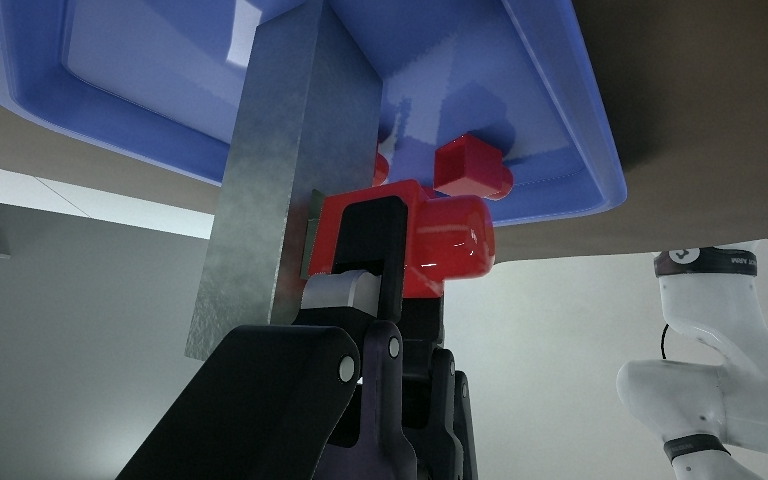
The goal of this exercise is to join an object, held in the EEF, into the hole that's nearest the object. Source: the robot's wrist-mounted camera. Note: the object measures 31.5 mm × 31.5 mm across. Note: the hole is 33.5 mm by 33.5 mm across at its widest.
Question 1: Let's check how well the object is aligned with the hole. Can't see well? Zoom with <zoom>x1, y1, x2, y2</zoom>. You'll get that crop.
<zoom>250, 50, 540, 340</zoom>
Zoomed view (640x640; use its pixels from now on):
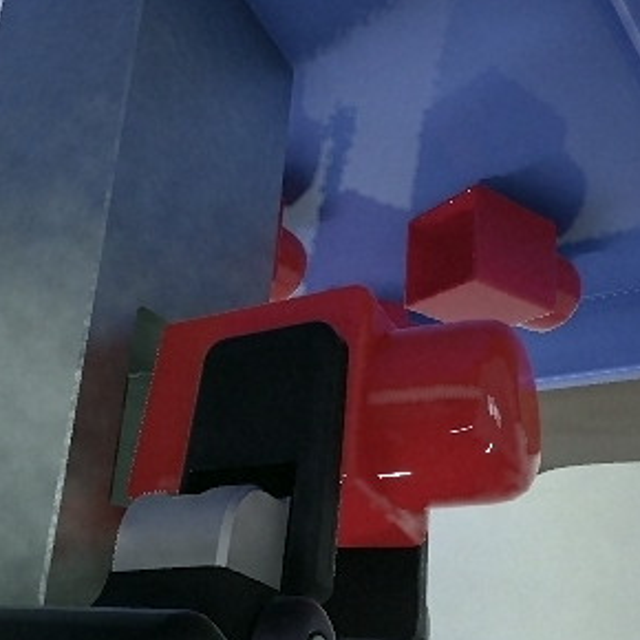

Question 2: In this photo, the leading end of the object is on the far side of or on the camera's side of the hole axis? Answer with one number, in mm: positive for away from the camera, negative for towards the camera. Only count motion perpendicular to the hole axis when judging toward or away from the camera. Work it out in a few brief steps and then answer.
Leading end at [201, 441], hole at [185, 424]
Gap along the axis ≈ 3.5 mm
Pushed straight in, it lands at [185, 441]
Its miss has a component of 0.2 px away from the camera
Scale that way ≈ 3.35 px/mm
Offset = 0.2 / 3.35 = 0.1 mm
Answer: 0.1

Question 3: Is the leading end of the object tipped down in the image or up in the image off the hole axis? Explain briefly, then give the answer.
Leading end at [201, 441]
50 mm back along its center line: [480, 411]
If it were straight, that would be at [483, 437]
The difference has a component of 25.9 px up in the image
At about 6.9 px/mm, that's 25.9 / 6.9 = 3.8 mm
Its tail end leans asin(3.8 / 50) = 4° that way, so its leading end points down in the image
Answer: Down

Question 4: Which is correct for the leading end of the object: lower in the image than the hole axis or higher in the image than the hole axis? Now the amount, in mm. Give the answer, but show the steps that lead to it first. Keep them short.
Leading end at [201, 441], hole at [185, 424]
Gap along the axis ≈ 3.5 mm
Pushed straight in, it lands at [185, 441]
Its miss has a component of 17.4 px down in the image
Scale that way ≈ 5.5 px/mm
Offset = 17.4 / 5.5 = 3.2 mm
Answer: 3.2 mm lower

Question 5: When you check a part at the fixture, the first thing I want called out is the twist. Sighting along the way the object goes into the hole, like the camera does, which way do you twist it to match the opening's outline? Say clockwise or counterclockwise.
counterclockwise

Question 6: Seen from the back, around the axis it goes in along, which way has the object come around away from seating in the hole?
Clockwise

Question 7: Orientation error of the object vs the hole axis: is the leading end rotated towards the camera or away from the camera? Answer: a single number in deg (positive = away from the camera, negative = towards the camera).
1
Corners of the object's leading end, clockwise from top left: [163, 321], [259, 400], [236, 550], [123, 497]
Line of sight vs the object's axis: 53°
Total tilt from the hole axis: 4°
